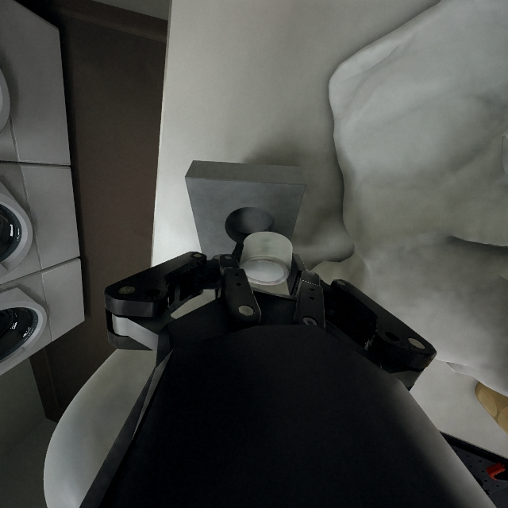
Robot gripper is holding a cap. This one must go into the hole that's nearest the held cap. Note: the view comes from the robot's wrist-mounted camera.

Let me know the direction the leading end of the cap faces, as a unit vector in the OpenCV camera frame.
[0.13, -0.79, 0.59]

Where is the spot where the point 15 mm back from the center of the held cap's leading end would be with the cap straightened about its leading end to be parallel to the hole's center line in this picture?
(267, 261)

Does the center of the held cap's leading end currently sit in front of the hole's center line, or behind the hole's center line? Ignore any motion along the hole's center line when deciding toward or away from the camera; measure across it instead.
Behind

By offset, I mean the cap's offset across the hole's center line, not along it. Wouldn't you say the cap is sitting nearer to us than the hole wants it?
No

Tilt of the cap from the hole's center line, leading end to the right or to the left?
Right

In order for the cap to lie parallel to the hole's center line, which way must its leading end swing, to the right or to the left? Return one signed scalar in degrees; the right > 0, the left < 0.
-7

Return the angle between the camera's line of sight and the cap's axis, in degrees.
51

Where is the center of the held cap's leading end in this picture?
(267, 248)

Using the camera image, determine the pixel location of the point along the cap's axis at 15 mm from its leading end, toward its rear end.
(265, 261)

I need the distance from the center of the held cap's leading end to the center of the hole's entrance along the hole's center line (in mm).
14

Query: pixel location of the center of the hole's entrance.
(250, 228)

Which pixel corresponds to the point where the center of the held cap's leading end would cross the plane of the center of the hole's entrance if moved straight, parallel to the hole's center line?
(266, 237)
